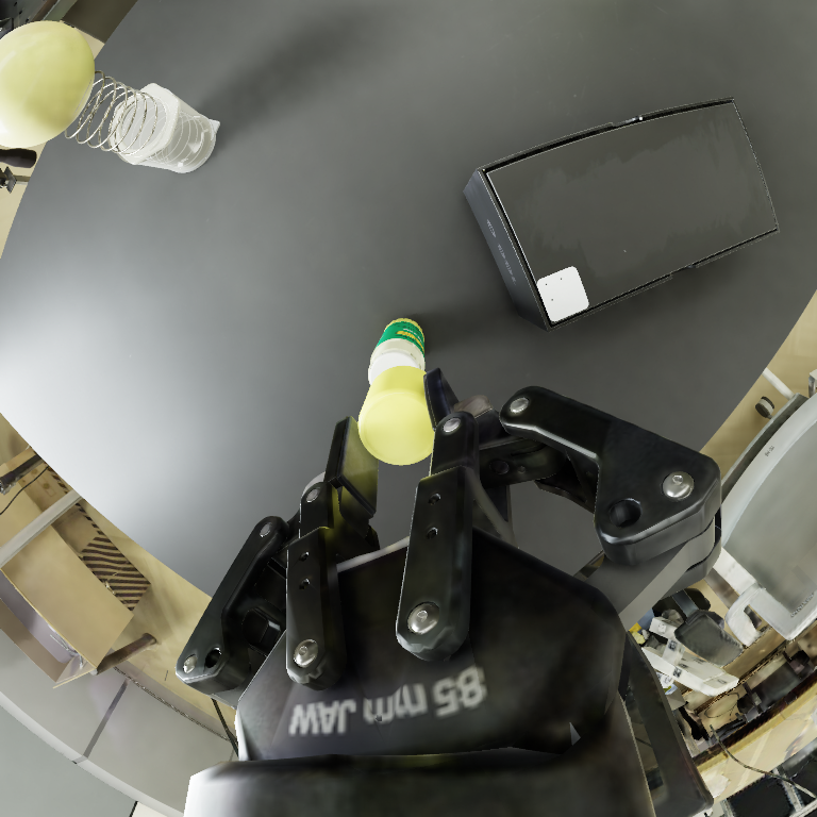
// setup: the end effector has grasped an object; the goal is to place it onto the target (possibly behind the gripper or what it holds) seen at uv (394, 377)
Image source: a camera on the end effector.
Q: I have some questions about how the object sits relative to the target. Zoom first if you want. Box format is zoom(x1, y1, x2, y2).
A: zoom(350, 330, 480, 460)
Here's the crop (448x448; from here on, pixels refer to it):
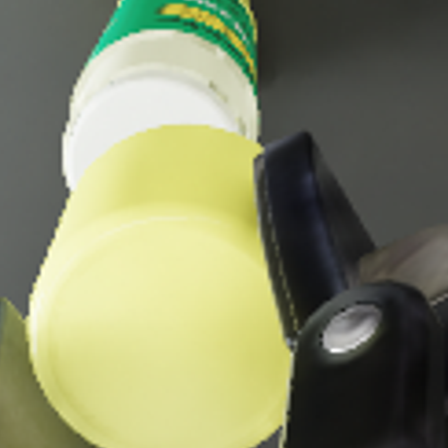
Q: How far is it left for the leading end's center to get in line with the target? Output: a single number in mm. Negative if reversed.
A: 6.0
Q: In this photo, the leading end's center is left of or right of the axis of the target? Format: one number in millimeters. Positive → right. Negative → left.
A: 6.0
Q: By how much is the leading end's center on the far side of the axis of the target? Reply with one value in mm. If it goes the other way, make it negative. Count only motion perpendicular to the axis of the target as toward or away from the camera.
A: 1.3
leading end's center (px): [188, 244]
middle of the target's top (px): [154, 165]
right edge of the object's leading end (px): [312, 265]
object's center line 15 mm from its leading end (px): [179, 292]
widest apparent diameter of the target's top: 177 px
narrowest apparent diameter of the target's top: 169 px
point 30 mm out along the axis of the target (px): [140, 230]
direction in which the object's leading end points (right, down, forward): [0.05, -0.38, 0.92]
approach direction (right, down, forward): [0.03, -0.33, 0.94]
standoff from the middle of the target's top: 28.3 mm
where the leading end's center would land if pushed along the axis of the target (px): [195, 180]
